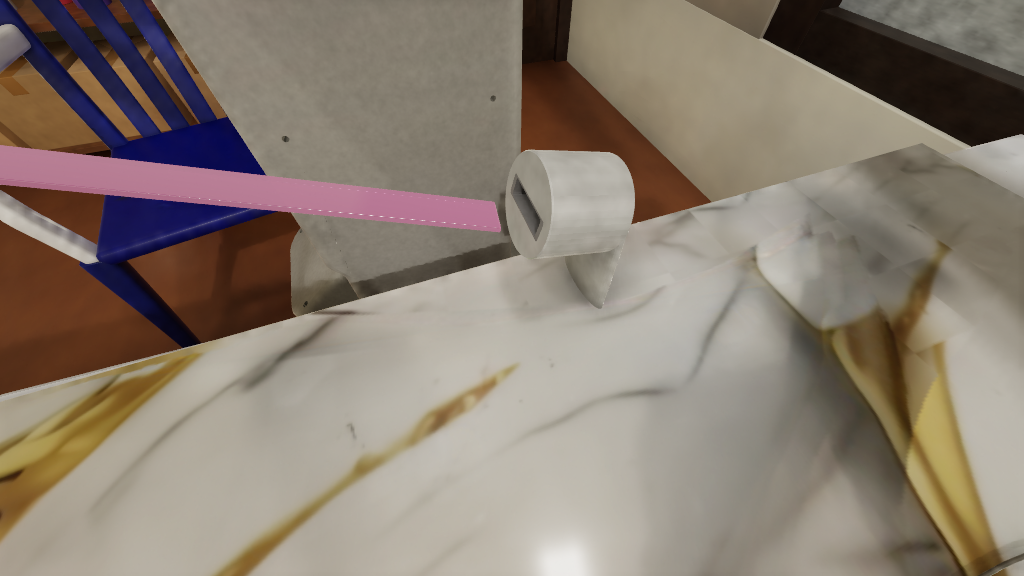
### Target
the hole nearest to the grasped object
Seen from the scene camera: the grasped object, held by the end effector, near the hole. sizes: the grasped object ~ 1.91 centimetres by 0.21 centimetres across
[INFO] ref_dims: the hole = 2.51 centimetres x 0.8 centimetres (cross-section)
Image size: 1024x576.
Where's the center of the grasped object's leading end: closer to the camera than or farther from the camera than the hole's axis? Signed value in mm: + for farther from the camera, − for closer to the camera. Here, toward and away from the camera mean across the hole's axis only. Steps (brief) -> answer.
Leading end at (498, 216), hole at (525, 206)
Gap along the axis ≈ 8.9 mm
Pushed straight in, it lands at (518, 215)
Its miss has a component of 7.6 px farther from the camera
Scale that way ≈ 1.09 px/mm
Offset = 7.6 / 1.09 = 7.0 mm
Answer: 7.0

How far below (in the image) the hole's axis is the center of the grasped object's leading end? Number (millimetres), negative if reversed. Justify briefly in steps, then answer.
Leading end at (498, 216), hole at (525, 206)
Gap along the axis ≈ 8.9 mm
Pushed straight in, it lands at (518, 215)
Its miss has a component of 8.9 px down in the image
Scale that way ≈ 2.59 px/mm
Offset = 8.9 / 2.59 = 3.4 mm
Answer: 3.4

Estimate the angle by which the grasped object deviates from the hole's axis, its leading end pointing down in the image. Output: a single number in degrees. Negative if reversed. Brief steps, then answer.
Leading end at (498, 216)
50 mm back along its center line: (362, 202)
If it were straight, that would be at (361, 222)
The difference has a component of 21.0 px up in the image
At about 2.93 px/mm, that's 21.0 / 2.93 = 7.2 mm
Its rear end leans asin(7.2 / 50) = 8° that way, so its leading end points down in the image
Answer: 8

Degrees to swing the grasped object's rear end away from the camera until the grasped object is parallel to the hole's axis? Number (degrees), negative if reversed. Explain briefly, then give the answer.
If it were straight, the grasped object would be seen about 68° from end-on
It's seen about 79° from end-on
Its rear end leans 79 - 68 = 11° farther from the camera, so its leading end points closer to the camera
Answer: -11

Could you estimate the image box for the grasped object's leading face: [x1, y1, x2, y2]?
[494, 201, 501, 232]
